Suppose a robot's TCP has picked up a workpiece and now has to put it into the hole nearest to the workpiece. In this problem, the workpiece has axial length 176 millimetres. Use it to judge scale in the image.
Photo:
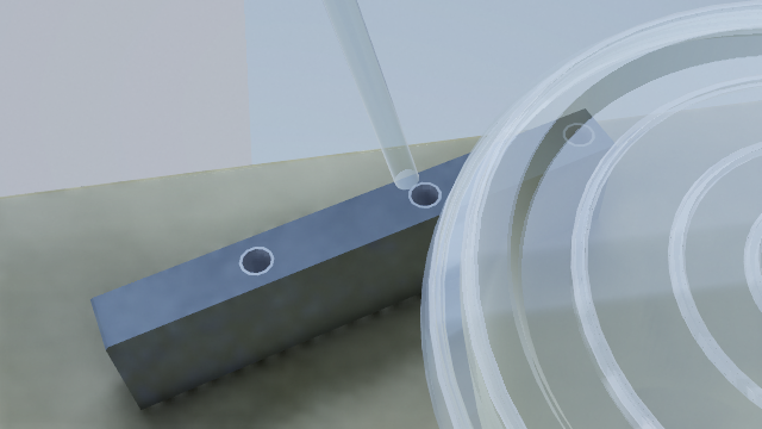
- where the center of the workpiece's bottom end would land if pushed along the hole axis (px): (407, 189)
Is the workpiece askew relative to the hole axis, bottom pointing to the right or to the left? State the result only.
right
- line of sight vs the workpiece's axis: 36.5 deg
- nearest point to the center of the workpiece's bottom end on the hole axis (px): (424, 185)
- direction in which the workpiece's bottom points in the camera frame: [0.23, 0.53, 0.82]
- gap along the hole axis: 4 mm
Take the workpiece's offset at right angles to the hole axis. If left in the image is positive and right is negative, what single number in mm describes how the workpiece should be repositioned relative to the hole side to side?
-4 mm
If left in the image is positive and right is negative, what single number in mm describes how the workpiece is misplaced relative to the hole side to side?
+4 mm
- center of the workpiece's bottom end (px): (406, 179)
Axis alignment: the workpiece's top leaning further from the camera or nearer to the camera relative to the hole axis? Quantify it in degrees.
nearer, 4.7 deg
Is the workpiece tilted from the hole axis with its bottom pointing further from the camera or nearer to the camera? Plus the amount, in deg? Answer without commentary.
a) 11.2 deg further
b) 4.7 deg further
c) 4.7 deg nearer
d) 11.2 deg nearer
b
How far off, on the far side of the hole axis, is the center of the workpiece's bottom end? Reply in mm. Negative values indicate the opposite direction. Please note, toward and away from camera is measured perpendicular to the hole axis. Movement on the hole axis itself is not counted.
2
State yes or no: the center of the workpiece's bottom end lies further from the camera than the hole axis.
yes
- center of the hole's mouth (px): (424, 194)
